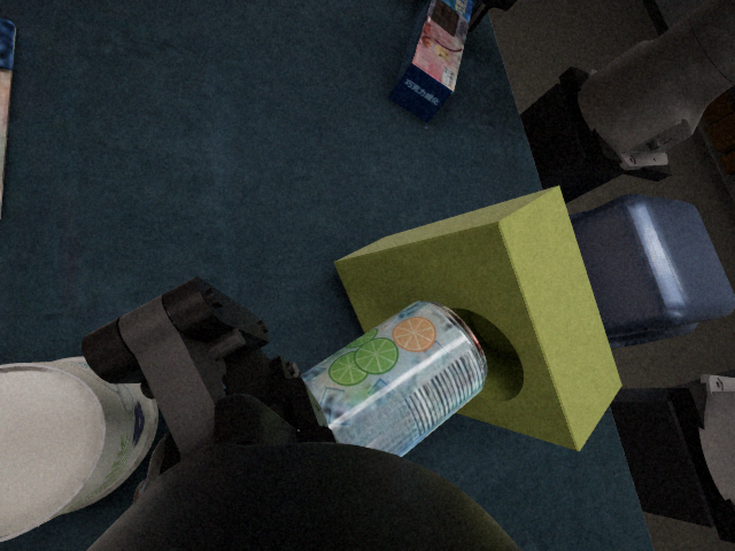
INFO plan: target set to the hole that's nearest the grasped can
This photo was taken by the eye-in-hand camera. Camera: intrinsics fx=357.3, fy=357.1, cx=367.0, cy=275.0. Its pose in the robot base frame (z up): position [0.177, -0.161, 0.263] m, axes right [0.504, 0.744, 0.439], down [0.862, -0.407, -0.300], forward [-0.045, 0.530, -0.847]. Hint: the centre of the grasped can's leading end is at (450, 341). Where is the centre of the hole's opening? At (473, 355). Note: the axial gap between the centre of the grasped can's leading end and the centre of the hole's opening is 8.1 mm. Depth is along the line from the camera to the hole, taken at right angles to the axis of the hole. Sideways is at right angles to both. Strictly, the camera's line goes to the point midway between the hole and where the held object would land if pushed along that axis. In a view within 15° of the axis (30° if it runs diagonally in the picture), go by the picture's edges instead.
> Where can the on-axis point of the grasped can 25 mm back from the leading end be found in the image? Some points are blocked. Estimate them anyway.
(414, 367)
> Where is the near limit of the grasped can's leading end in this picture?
(467, 324)
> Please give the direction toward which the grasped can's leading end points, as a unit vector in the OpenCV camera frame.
[0.81, -0.47, 0.35]
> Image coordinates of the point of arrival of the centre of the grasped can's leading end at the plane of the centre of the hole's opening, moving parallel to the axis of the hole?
(460, 333)
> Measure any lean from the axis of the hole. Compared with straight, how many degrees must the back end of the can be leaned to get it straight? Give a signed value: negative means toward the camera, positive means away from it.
-11°
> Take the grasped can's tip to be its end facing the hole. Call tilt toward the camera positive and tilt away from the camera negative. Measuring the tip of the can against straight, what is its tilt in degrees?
+11°
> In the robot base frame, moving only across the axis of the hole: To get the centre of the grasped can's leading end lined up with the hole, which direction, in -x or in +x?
+x
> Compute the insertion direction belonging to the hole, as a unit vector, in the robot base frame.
[0.00, 1.00, 0.00]
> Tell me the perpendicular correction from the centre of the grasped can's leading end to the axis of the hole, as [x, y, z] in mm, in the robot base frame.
[13.3, 0.0, 0.1]
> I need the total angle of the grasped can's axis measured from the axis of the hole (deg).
11
